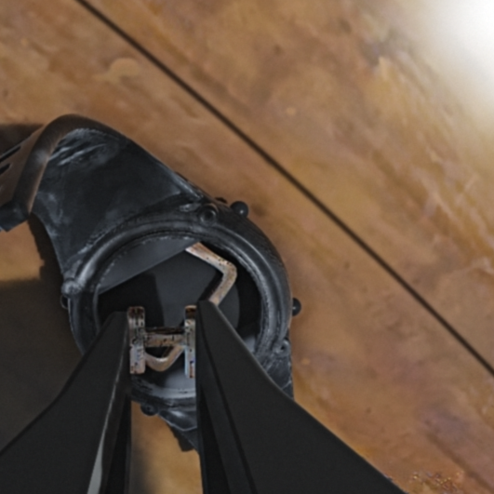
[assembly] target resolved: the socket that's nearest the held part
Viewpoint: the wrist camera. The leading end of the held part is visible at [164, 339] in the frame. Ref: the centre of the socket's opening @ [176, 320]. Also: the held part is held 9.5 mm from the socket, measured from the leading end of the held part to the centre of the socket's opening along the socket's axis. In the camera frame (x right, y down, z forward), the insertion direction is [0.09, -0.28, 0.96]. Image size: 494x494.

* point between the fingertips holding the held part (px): [162, 331]
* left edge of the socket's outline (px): [91, 302]
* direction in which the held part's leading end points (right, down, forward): [-0.01, -0.22, 0.98]
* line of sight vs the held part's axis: 22 degrees
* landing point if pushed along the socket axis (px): [169, 318]
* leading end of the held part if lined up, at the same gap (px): [172, 340]
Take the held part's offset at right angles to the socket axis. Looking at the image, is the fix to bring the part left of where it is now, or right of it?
The fix is to bring it right.
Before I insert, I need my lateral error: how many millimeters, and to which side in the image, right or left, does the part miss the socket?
2 mm, left
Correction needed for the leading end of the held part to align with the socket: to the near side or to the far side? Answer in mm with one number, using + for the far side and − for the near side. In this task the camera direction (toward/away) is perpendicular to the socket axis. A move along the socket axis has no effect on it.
0
